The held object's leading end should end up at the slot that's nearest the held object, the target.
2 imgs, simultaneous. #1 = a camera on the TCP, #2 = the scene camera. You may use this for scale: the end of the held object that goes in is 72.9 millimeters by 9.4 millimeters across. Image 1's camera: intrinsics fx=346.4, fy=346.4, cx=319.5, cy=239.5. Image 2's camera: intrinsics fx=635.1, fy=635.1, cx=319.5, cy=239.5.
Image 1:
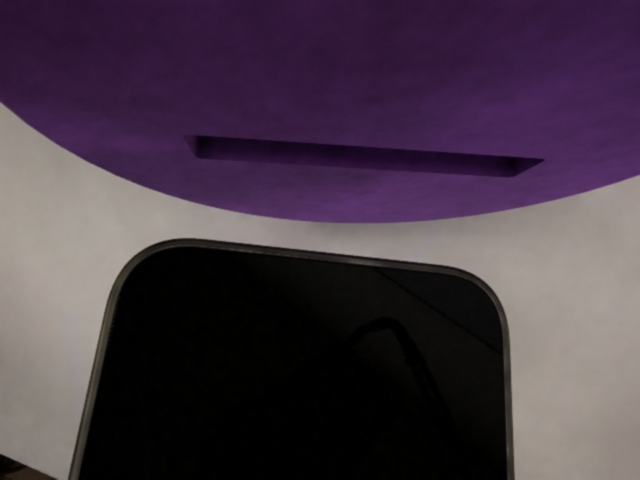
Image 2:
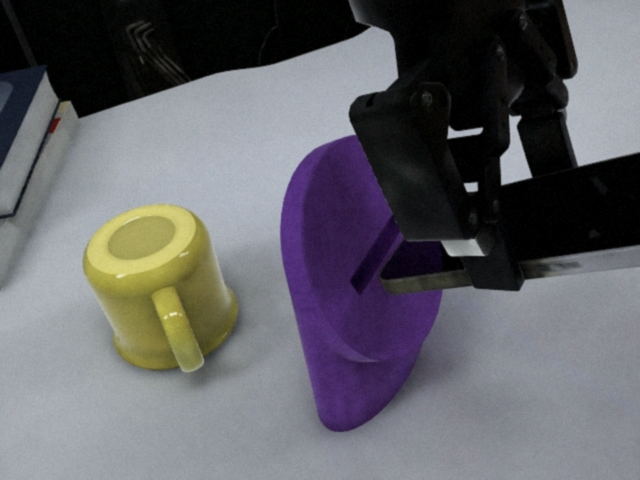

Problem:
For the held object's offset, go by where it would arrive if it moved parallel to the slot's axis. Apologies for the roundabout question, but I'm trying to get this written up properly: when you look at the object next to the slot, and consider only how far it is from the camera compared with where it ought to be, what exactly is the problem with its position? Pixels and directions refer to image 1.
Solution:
It's too close to the camera
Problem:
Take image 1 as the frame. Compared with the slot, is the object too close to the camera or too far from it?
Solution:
Too close
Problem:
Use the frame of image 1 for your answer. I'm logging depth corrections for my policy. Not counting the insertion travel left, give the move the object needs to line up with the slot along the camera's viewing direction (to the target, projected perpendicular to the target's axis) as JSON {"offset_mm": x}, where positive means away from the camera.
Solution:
{"offset_mm": 3.7}
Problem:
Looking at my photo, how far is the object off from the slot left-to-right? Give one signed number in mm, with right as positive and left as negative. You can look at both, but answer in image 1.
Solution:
-8.8 mm
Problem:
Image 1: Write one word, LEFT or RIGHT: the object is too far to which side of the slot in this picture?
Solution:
LEFT
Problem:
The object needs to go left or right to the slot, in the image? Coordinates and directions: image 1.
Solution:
Right
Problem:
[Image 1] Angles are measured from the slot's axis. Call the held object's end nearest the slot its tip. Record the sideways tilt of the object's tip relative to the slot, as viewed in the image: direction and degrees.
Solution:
Right, 3.3°
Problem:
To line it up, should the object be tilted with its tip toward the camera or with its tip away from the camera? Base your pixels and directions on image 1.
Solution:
Tilt it 3.4° with its tip toward the camera.
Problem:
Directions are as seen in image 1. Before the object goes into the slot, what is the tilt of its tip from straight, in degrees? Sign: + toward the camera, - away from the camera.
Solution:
-3.4°
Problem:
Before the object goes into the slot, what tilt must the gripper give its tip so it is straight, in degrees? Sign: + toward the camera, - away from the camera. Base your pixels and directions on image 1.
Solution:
+3.4°
